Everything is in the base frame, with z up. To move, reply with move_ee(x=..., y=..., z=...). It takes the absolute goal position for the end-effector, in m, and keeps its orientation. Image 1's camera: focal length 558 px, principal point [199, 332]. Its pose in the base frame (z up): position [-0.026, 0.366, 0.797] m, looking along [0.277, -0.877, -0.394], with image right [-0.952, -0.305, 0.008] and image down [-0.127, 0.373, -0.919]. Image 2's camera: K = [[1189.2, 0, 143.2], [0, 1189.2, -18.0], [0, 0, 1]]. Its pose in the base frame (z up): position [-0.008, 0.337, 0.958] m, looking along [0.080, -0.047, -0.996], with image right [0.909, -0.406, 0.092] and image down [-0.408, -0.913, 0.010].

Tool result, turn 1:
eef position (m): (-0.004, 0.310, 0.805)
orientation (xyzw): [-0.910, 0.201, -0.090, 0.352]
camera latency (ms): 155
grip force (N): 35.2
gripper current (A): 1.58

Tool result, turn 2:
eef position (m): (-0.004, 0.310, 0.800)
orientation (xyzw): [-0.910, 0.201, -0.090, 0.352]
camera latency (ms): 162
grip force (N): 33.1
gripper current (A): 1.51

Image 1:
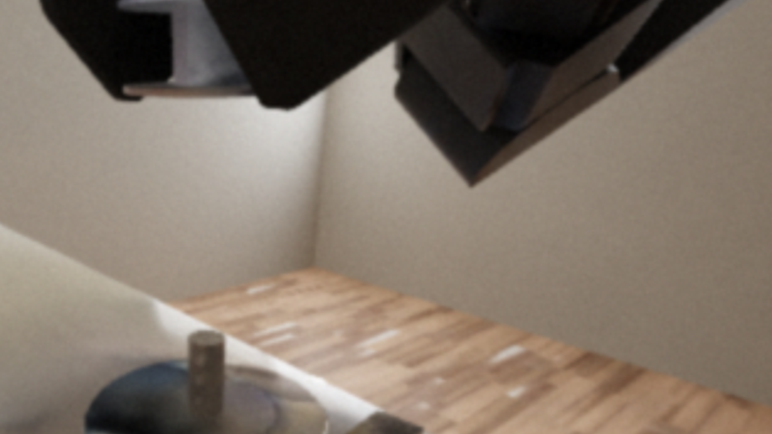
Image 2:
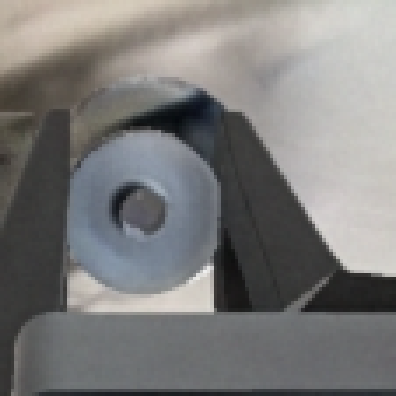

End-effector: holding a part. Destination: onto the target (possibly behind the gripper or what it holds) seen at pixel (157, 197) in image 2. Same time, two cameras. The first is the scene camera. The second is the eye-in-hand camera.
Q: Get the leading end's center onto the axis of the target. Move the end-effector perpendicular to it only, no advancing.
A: move_ee(x=-0.001, y=0.303, z=0.800)
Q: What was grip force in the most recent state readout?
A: 33.1 N
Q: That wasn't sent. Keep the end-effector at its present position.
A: move_ee(x=-0.004, y=0.310, z=0.800)
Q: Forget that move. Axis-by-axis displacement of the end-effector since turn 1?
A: (0.000, 0.000, -0.005)
